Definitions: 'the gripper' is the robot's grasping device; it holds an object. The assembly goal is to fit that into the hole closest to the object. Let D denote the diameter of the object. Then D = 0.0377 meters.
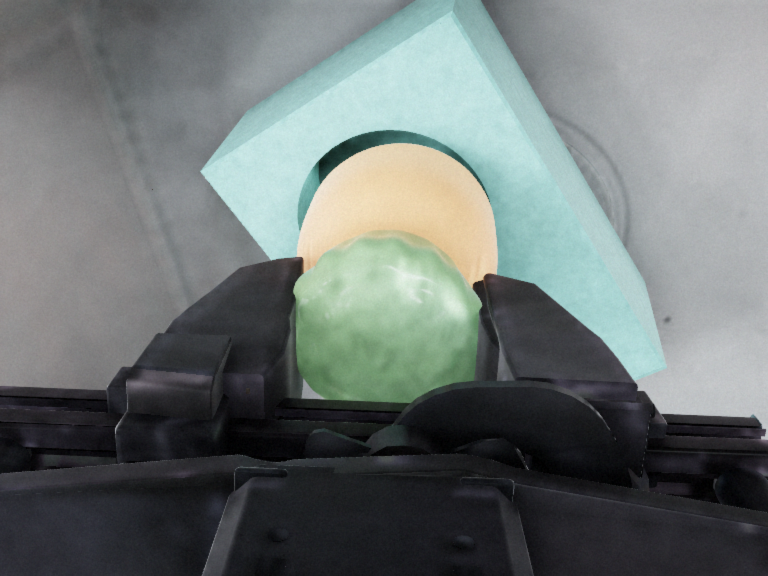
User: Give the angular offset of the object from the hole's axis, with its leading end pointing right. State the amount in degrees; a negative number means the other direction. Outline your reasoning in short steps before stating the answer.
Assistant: Leading end at (401, 232)
30 mm back along its center line: (388, 308)
If it were straight, that would be at (381, 316)
The difference has a component of 5.1 px right
At about 5.95 px/mm, that's 5.1 / 5.95 = 0.9 mm
Its rear end leans asin(0.9 / 30) = 2° that way, so its leading end points left
Answer: -2

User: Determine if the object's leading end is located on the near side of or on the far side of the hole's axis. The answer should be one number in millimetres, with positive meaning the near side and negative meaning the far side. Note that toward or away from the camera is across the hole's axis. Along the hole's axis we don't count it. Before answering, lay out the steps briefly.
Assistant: Leading end at (401, 232), hole at (394, 224)
Gap along the axis ≈ 4.8 mm
Pushed straight in, it lands at (404, 221)
Its miss has a component of 5.1 px to the near side
Scale that way ≈ 4.33 px/mm
Offset = 5.1 / 4.33 = 1.2 mm
Answer: 1.2

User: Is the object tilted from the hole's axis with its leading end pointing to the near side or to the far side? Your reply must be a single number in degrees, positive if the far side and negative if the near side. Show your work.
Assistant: If it were straight, the object would be seen about 29° from end-on
It's seen about 25° from end-on
Its rear end leans 29 - 25 = 4° to the near side, so its leading end points to the far side
Answer: 4

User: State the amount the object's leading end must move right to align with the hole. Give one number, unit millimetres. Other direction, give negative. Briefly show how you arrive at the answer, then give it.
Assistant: Leading end at (401, 232), hole at (394, 224)
Gap along the axis ≈ 4.8 mm
Pushed straight in, it lands at (404, 221)
Its miss has a component of 8.4 px right
Scale that way ≈ 4.89 px/mm
Offset = 8.4 / 4.89 = 1.7 mm
Answer: -1.7

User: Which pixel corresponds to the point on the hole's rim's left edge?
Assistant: (298, 200)

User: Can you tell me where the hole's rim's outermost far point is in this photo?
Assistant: (375, 304)

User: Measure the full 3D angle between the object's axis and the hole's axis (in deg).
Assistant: 4
